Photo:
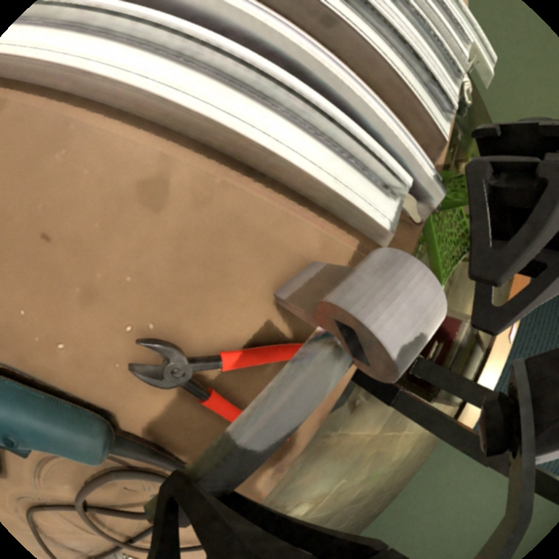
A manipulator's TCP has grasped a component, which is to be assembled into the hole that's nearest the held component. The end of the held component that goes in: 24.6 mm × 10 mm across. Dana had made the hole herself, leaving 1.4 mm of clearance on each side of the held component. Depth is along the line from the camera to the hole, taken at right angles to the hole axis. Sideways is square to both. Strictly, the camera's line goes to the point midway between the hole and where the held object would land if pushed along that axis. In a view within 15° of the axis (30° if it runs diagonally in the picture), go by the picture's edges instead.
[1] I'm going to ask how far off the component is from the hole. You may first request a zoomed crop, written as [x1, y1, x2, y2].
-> [120, 200, 400, 480]
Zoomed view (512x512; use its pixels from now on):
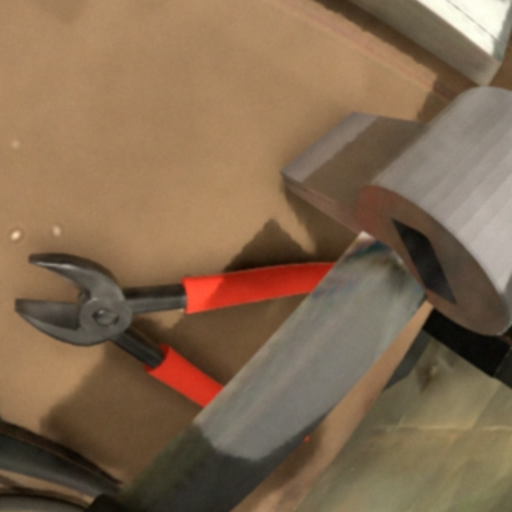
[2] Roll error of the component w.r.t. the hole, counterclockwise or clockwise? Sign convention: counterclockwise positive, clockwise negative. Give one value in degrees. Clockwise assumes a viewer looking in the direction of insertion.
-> -6
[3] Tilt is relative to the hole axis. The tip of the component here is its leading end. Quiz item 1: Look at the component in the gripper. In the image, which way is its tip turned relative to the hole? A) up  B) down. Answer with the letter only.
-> A
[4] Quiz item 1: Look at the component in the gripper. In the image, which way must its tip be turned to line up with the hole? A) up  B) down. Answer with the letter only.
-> B
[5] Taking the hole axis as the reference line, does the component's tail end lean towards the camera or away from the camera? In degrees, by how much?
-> 6 degrees away
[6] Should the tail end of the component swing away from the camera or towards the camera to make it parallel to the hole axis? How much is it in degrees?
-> 6 degrees towards
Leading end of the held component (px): [399, 266]
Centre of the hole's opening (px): [426, 264]
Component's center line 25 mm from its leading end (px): [328, 351]
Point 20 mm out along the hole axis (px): [365, 323]
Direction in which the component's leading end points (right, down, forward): [0.66, -0.72, 0.22]
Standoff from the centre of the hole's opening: 5.7 mm
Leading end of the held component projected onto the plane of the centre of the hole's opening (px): [416, 250]
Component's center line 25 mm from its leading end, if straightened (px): [317, 341]
